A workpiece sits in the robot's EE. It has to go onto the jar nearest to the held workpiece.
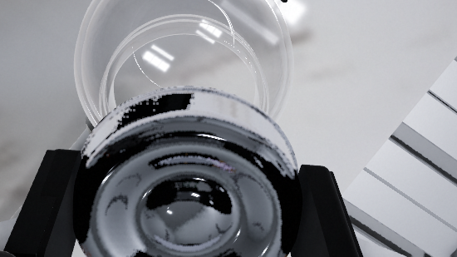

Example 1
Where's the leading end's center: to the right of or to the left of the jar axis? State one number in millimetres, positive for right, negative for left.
+1.0
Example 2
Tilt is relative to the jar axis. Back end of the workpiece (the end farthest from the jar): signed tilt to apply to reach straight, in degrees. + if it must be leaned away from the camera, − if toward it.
-7°
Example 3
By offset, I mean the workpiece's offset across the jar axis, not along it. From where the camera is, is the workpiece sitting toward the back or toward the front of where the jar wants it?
back
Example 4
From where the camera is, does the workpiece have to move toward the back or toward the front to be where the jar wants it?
front
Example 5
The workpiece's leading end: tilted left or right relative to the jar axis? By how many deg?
0 degrees
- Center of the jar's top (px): (184, 109)
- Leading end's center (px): (188, 184)
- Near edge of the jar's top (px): (185, 25)
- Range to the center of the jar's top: 17.5 cm
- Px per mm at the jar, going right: 3.5
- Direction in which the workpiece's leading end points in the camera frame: [-0.05, -0.45, 0.89]
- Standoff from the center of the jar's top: 31.6 mm
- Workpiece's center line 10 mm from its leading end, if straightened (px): (188, 205)
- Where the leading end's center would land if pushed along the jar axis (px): (188, 134)
